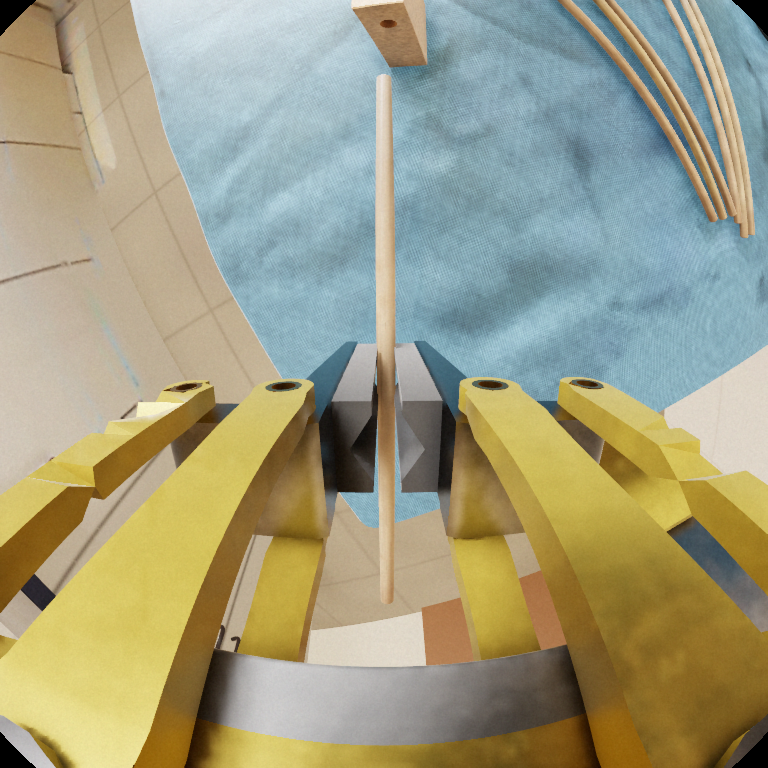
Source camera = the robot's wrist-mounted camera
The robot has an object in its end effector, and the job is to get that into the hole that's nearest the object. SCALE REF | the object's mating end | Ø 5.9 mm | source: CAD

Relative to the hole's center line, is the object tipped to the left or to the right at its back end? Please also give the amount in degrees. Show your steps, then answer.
Leading end at x=383, y=76
50 mm back along its center line: x=385, y=203
If it were straight, that would be at x=384, y=205
The difference has a component of 0.9 px to the right
At about 2.96 px/mm, that's 0.9 / 2.96 = 0.3 mm
Its back end leans asin(0.3 / 50) = 0° that way
Answer: 0°
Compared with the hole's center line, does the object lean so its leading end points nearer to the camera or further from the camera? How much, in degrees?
6° further
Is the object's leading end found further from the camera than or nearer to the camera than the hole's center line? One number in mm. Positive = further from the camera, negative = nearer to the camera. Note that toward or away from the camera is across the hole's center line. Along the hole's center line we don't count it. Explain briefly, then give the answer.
Leading end at x=383, y=76, hole at x=388, y=23
Gap along the axis ≈ 29.3 mm
Pushed straight in, it lands at x=383, y=16
Its miss has a component of 7.8 px nearer to the camera
Scale that way ≈ 1.27 px/mm
Offset = 7.8 / 1.27 = 6.1 mm
Answer: -6.1
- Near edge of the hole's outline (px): x=388, y=19
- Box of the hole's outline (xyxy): [379, 19, 397, 27]
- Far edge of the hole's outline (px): x=388, y=27
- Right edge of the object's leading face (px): x=391, y=76
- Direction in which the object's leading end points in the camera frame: [-0.01, -0.95, -0.31]
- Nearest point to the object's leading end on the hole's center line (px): x=388, y=83
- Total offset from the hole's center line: 6.4 mm
